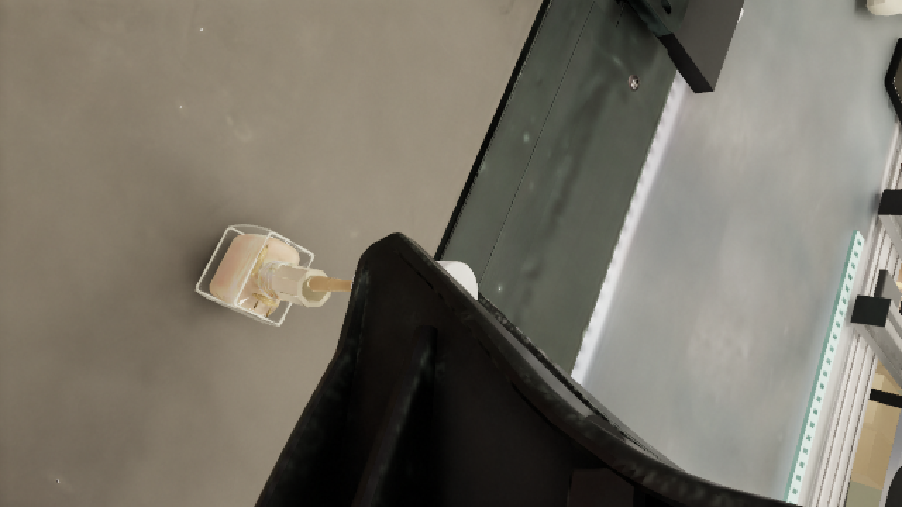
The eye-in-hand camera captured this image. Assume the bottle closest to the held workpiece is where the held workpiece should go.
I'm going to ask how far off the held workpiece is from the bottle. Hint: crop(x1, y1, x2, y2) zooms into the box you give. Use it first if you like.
crop(270, 200, 420, 350)
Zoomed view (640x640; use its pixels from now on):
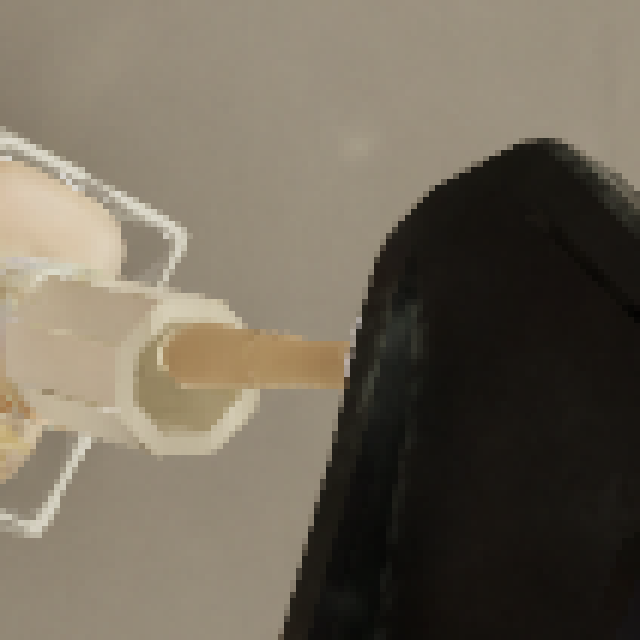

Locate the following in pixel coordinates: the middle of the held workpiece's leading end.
(169, 351)

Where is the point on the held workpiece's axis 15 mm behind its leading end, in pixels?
(314, 363)

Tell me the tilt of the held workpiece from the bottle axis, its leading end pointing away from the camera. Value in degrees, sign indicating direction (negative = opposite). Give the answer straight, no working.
-8

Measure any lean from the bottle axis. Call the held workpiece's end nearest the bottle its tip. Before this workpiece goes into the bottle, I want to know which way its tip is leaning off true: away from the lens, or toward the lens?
Toward the lens

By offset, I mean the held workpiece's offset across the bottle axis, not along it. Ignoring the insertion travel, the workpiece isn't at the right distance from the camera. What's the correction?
Move it farther from the camera.

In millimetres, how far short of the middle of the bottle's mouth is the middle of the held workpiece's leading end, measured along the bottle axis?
2.1 mm

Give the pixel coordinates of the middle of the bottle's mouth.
(188, 377)

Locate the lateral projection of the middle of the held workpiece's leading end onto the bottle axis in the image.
(203, 381)
